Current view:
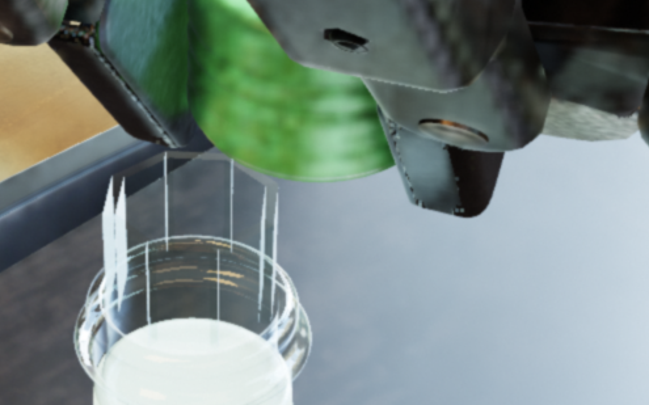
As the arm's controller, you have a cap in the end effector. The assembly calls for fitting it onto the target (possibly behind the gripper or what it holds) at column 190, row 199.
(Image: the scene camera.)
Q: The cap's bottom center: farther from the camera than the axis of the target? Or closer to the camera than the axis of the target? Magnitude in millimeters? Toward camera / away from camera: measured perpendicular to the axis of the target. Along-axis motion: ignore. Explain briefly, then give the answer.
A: Bottom at (314, 97), target at (190, 199)
Gap along the axis ≈ 19.5 mm
Pushed straight on, it lands at (307, 252)
Its miss has a component of 50.5 px closer to the camera
Scale that way ≈ 5.45 px/mm
Offset = 50.5 / 5.45 = 9.3 mm
So: 9.3 mm closer
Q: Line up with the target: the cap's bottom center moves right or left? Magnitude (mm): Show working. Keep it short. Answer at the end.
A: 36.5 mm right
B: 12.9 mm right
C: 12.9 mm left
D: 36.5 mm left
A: Bottom at (314, 97), target at (190, 199)
Gap along the axis ≈ 19.5 mm
Pushed straight on, it lands at (307, 252)
Its miss has a component of 118.4 px right
Scale that way ≈ 9.21 px/mm
Offset = 118.4 / 9.21 = 12.9 mm
So: C
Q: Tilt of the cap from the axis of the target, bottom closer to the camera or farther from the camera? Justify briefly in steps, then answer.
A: If it were straight, the cap would be seen about 58° from end-on
It's seen about 49° from end-on
Its back end leans 58 - 49 = 9° closer to the camera, so its bottom points farther from the camera
So: farther
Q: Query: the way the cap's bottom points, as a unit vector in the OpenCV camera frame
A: [0.09, 0.69, 0.71]
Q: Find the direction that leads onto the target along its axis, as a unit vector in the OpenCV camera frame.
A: [0.08, 0.80, 0.60]
